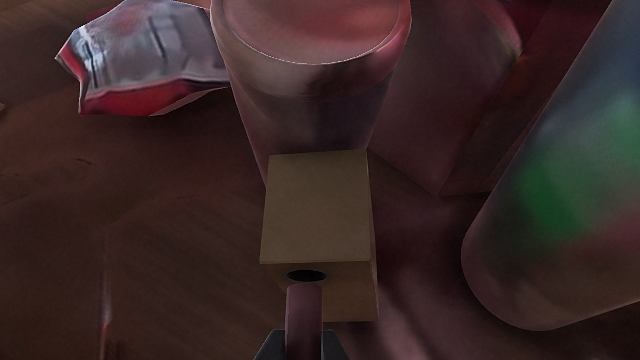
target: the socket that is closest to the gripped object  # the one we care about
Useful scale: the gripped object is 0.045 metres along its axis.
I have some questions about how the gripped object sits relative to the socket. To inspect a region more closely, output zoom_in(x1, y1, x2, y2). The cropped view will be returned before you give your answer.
zoom_in(210, 220, 350, 360)
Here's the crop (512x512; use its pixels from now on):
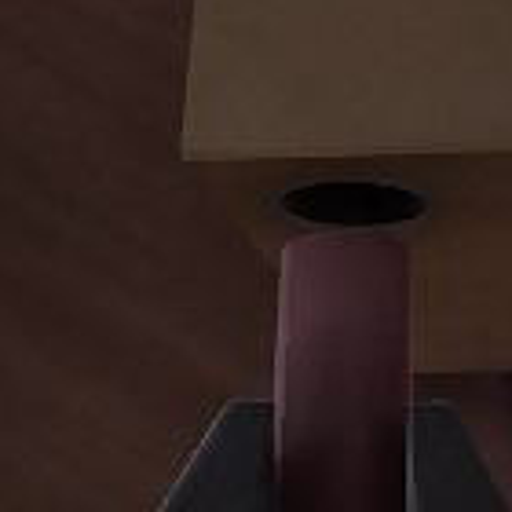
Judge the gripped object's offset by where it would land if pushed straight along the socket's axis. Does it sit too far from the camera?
No.
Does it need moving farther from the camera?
Yes.
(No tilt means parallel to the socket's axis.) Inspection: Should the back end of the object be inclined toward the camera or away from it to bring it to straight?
The back end should be inclined 6° away from the camera.
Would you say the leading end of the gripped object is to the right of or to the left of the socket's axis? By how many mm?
Left, 0.4 mm
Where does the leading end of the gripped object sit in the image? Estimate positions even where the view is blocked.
(347, 254)
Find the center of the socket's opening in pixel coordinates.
(353, 205)
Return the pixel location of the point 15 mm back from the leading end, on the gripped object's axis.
(341, 458)
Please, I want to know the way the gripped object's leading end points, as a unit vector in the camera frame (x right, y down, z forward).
[0.01, -0.81, 0.58]
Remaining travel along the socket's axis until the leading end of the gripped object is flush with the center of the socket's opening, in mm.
4.3 mm
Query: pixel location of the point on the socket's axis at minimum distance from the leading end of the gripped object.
(351, 259)
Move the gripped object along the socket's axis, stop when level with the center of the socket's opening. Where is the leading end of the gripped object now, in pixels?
(349, 198)
